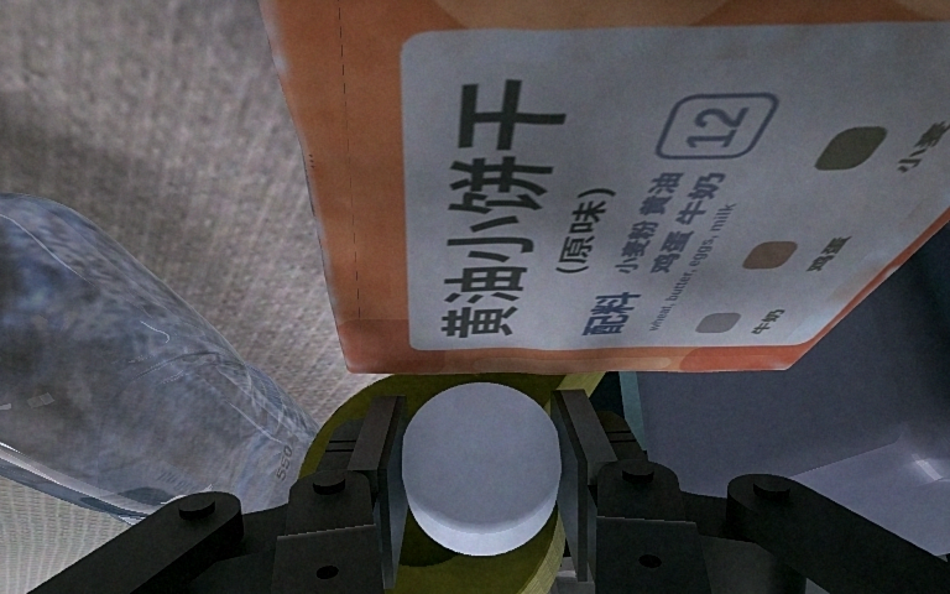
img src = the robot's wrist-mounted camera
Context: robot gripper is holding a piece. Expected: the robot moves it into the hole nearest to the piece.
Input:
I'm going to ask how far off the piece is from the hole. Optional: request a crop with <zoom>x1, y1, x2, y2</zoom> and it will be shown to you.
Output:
<zoom>260, 84, 770, 594</zoom>
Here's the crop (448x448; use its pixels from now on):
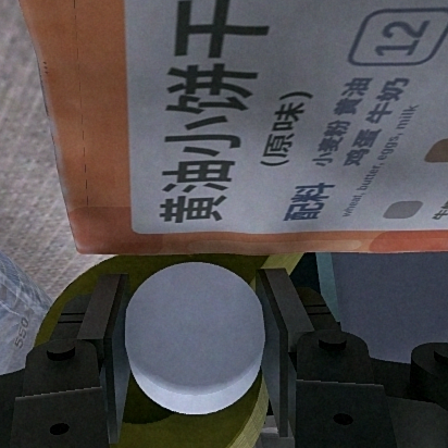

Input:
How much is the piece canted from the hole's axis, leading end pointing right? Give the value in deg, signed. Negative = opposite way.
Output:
-7.5

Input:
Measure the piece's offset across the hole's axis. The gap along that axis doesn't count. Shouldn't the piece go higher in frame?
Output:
Yes

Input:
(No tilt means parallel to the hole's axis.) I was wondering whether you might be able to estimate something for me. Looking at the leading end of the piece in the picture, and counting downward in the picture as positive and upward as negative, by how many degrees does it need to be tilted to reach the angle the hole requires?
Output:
-8.3°
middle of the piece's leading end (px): (195, 349)
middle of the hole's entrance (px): (143, 358)
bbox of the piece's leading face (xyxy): [128, 290, 261, 416]
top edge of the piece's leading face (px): (195, 290)
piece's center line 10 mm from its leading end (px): (194, 331)
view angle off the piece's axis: 23.3°

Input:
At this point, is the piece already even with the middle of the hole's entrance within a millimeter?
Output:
no
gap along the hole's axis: 13.6 mm
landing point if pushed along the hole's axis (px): (202, 363)
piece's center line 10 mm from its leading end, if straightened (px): (188, 337)
